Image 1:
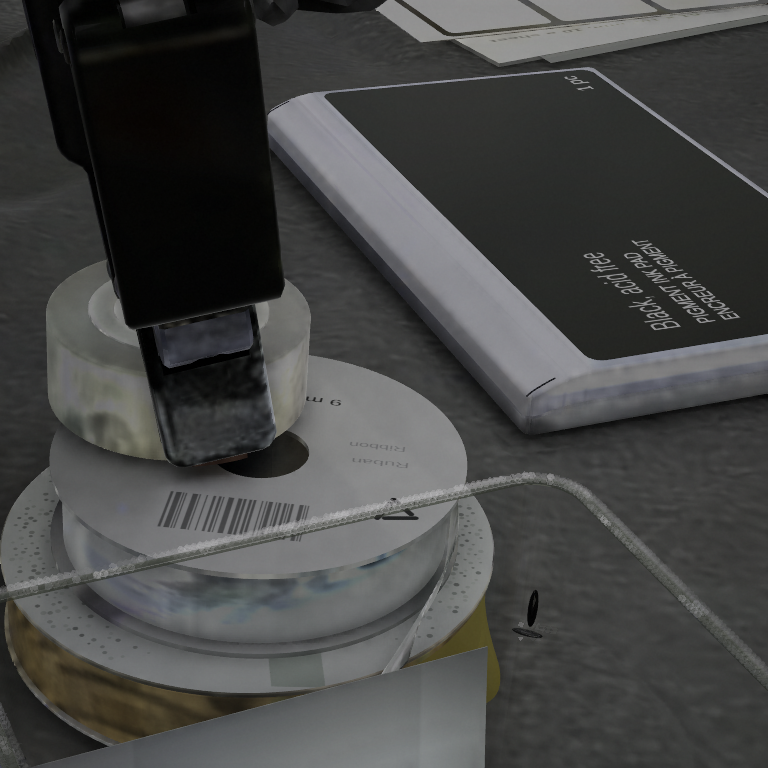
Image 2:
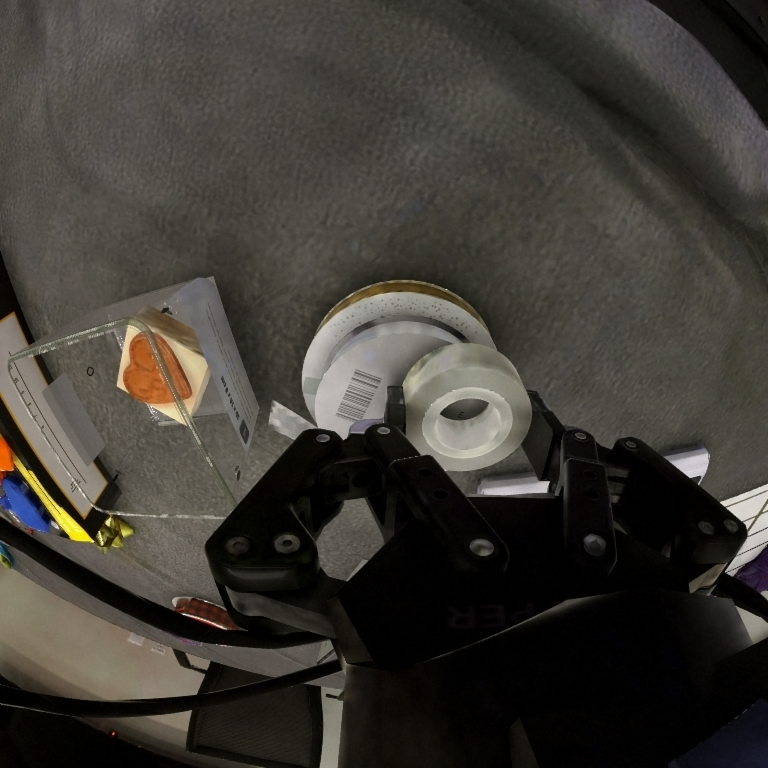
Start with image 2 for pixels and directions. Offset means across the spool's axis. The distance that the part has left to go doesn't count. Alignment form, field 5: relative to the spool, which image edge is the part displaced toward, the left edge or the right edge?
Right edge
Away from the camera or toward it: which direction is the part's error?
Toward the camera.
